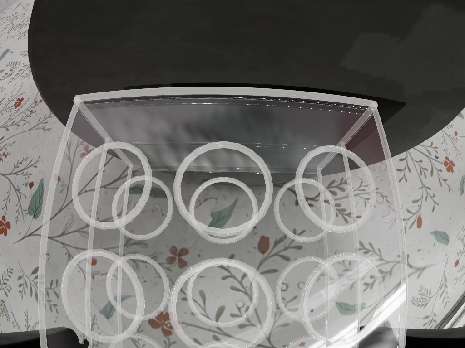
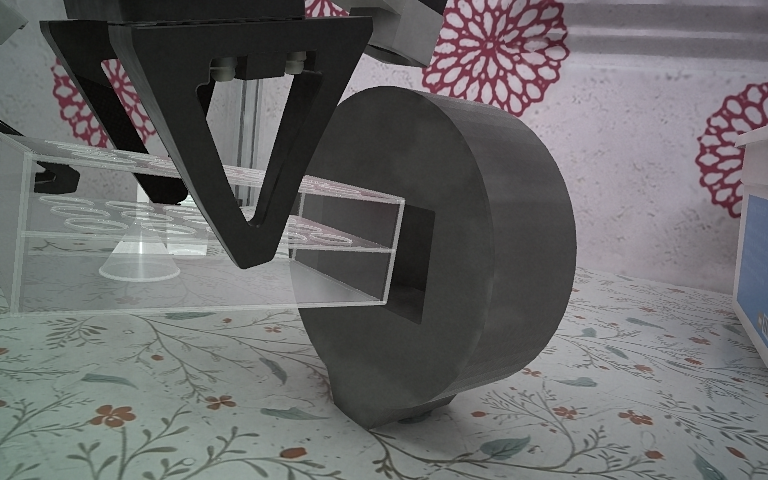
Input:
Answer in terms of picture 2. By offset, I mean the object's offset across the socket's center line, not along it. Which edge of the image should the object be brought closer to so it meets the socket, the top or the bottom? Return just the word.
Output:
bottom
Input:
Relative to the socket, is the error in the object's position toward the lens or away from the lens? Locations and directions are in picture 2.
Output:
Away from the lens
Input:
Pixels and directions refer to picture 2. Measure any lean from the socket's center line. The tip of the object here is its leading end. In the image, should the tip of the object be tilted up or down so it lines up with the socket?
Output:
up
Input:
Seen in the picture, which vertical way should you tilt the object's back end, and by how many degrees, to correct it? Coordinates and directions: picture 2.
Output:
Down, 5°
